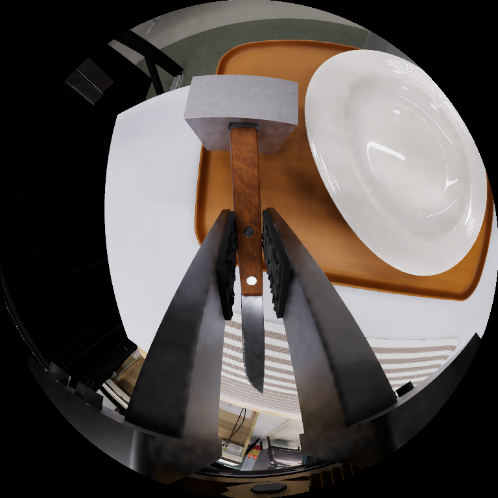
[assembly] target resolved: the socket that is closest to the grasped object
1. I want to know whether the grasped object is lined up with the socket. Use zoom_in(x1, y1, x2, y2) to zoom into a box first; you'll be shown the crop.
zoom_in(160, 100, 300, 240)
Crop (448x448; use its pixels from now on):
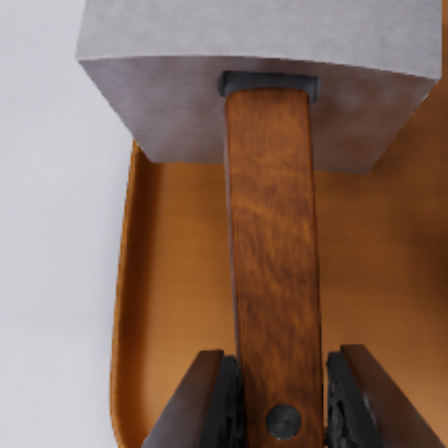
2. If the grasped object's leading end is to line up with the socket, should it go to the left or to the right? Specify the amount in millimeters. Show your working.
Leading end at (264, 97), socket at (267, 86)
Gap along the axis ≈ 1.6 mm
Pushed straight in, it lands at (265, 90)
Its miss has a component of 2.2 px to the left
Scale that way ≈ 5.46 px/mm
Offset = 2.2 / 5.46 = 0.4 mm
=> 0.4 mm right
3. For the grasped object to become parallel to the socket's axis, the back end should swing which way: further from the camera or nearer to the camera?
Further
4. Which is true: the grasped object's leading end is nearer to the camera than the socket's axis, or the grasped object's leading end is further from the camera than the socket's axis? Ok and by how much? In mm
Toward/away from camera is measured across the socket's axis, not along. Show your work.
Leading end at (264, 97), socket at (267, 86)
Gap along the axis ≈ 1.6 mm
Pushed straight in, it lands at (265, 90)
Its miss has a component of 4.0 px further from the camera
Scale that way ≈ 2.09 px/mm
Offset = 4.0 / 2.09 = 1.9 mm
=> 1.9 mm further
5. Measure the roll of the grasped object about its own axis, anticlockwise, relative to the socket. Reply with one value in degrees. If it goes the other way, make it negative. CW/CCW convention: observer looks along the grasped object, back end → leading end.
+2
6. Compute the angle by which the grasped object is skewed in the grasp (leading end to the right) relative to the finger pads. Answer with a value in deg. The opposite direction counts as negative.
-1
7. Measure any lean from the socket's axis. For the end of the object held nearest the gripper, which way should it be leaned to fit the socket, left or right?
left
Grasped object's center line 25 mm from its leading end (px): (271, 218)
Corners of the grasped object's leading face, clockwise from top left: (220, 88), (306, 83), (304, 107), (225, 112)
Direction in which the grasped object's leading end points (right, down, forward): [-0.05, -0.98, -0.17]
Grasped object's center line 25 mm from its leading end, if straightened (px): (253, 221)
